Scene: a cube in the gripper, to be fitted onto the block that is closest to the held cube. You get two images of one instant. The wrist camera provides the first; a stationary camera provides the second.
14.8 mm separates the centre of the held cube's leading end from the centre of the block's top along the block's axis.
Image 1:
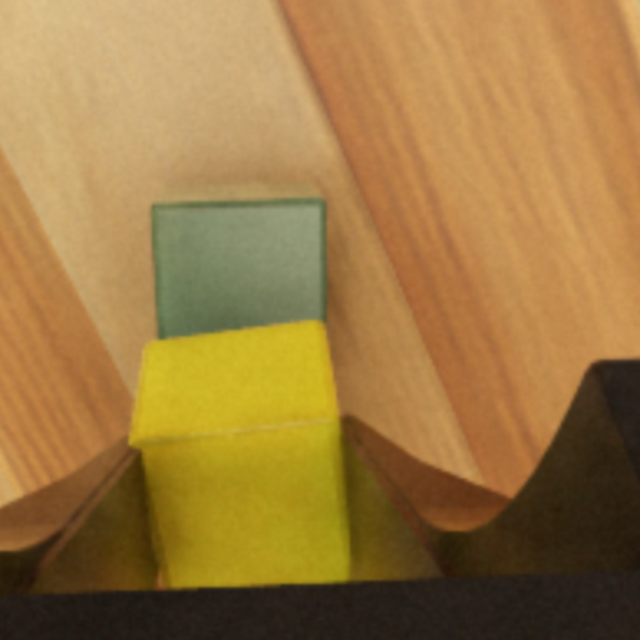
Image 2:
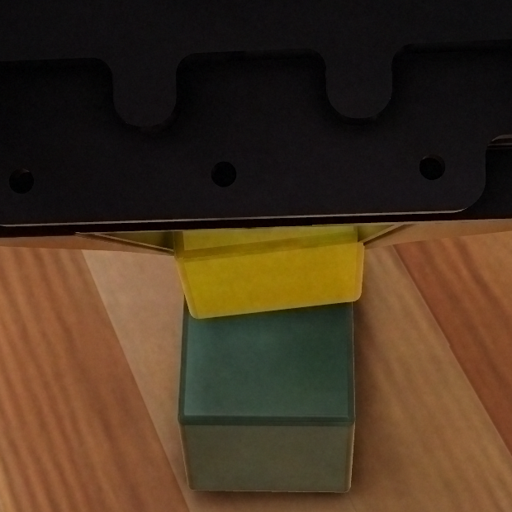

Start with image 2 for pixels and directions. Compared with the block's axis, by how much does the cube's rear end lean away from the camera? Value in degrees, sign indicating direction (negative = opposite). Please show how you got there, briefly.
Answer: If it were straight, the cube would be seen about 36° from end-on
It's seen about 22° from end-on
Its rear end leans 36 - 22 = 14° nearer to the camera, so its leading end points further from the camera
So: -14
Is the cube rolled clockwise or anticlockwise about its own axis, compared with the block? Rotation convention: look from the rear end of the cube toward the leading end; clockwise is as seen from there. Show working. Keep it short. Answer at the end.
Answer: Across its leading end, its midline runs from [183, 239] to [350, 220]
Matched to the block, that would run from [183, 231] to [351, 228]
So it's rolled about 6° anticlockwise
So: Anticlockwise
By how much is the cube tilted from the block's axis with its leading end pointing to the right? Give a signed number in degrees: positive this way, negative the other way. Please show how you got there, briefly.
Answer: Leading end at [266, 230]
10 mm back along its center line: [264, 207]
If it were straight, that would be at [265, 194]
The difference has a component of 1.4 px to the left
At about 6.1 px/mm, that's 1.4 / 6.1 = 0.2 mm
Its rear end leans asin(0.2 / 10) = 1° that way, so its leading end points to the right
So: 1
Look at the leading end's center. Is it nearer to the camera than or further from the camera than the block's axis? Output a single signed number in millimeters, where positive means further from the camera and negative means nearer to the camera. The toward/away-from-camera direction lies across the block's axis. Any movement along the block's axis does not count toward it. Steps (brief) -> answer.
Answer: Image 2: leading end at [266, 230], block at [267, 271]
Image 1: leading end at [246, 407], block at [243, 373]
Let g be the gap along the axis, d the offset away from image 2's camera, and s the offset to the right in image 2
s ≈ 0.1 mm
In image 2 it looks 7.0 mm out along the axis: 0.56 g + 0.83 d = 7.0
In image 1 it looks 5.6 mm out along the axis: 0.28 g - 0.96 d - 0.04 s = 5.6
Solving: g = 14.8 mm, d = -1.5 mm
So: -1.5
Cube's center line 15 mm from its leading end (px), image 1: [247, 459]
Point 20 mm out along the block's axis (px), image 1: [245, 408]
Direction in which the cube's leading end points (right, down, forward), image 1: [-0.01, -0.49, 0.87]
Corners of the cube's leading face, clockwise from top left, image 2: [176, 160], [339, 140], [361, 302], [191, 322]
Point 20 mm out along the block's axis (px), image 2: [264, 204]
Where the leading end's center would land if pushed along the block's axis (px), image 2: [268, 278]
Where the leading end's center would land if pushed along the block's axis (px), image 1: [245, 381]
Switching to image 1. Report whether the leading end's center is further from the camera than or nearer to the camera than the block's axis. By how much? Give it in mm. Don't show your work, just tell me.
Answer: Further, 1.6 mm
